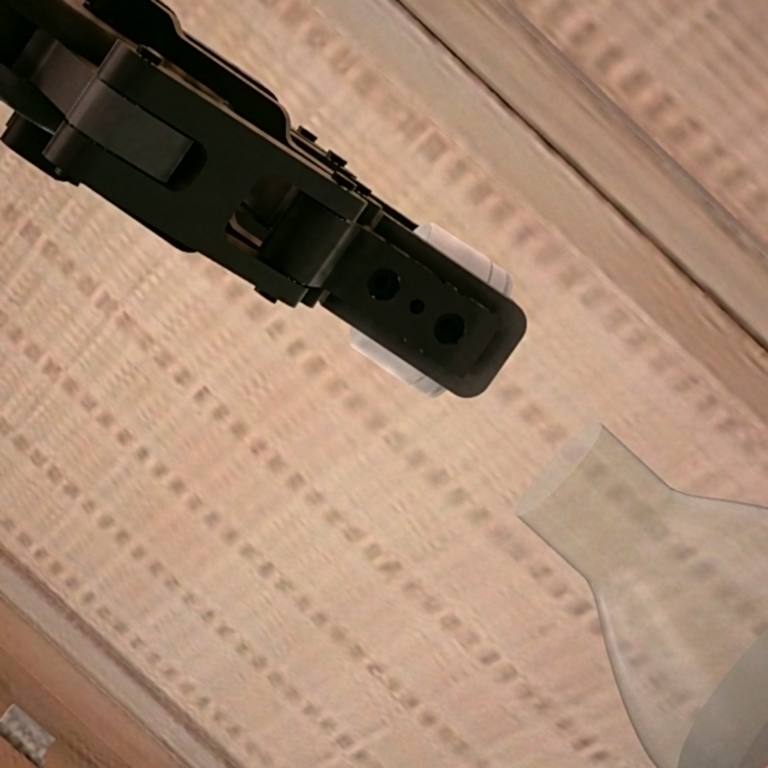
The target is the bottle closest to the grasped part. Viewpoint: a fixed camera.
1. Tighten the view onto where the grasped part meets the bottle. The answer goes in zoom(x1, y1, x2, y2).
zoom(378, 230, 768, 620)
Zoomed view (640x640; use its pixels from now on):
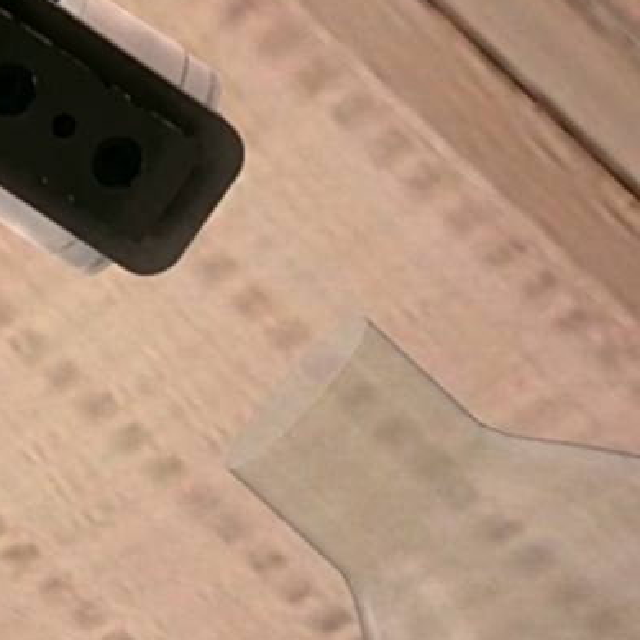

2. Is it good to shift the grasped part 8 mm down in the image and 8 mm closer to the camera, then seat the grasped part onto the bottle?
No. Swing the grasped part's back end 9 degrees up in the image and 6 degrees farther from the camera, pivoting on its leading end. Then make that move, and guide it straight on.
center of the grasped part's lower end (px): [151, 174]
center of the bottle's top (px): [295, 392]
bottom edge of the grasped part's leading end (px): [83, 274]
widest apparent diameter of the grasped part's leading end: 240 px
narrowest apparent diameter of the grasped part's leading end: 56 px
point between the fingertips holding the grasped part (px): [137, 154]
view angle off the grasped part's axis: 77 degrees
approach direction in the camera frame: [0.73, 0.67, 0.11]
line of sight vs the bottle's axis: 79 degrees
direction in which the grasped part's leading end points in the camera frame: [0.82, 0.54, 0.21]
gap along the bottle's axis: 31 mm
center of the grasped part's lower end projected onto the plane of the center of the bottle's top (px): [328, 339]
